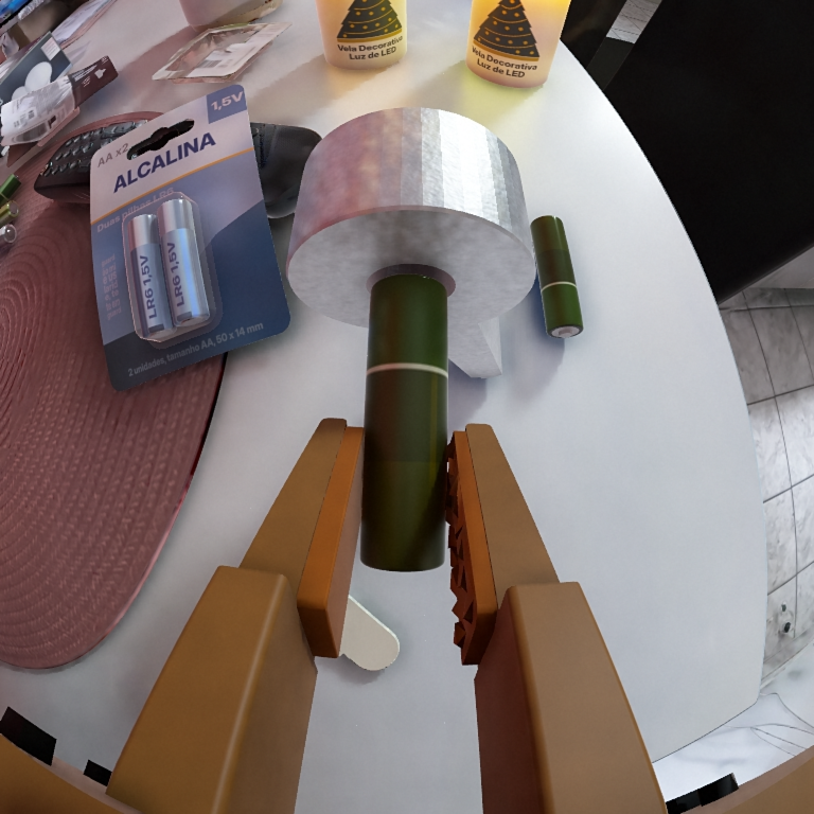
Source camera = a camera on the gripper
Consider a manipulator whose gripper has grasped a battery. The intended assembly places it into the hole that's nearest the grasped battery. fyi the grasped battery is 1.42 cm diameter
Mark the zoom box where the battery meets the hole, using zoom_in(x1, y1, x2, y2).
zoom_in(160, 120, 610, 570)
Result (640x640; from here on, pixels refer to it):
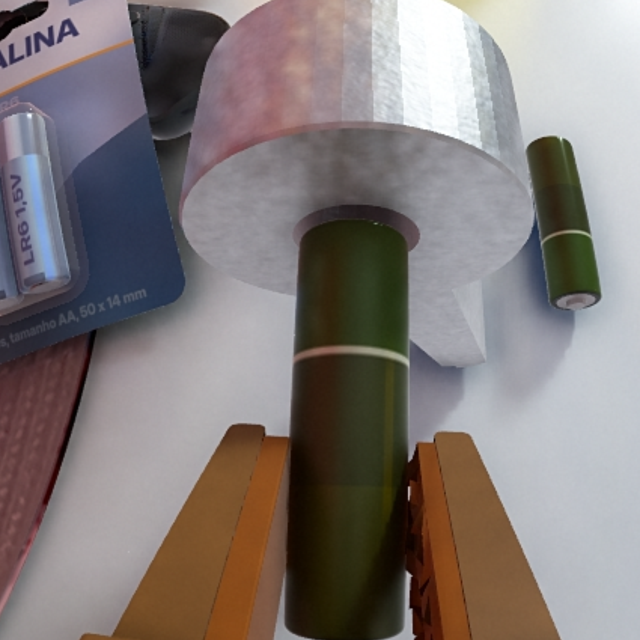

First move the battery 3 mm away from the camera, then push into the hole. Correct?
Yes. It's already straight, so go ahead.
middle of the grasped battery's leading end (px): (354, 232)
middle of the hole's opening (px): (356, 237)
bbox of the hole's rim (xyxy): [292, 204, 419, 264]
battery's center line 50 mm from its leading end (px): (344, 630)
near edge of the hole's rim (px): (356, 204)
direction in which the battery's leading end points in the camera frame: [0.02, -0.98, 0.18]
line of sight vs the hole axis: 62°
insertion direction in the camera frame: [0.01, -0.98, 0.20]
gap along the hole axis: 1 mm
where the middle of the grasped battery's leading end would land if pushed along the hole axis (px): (354, 227)
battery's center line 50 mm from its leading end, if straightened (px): (350, 632)
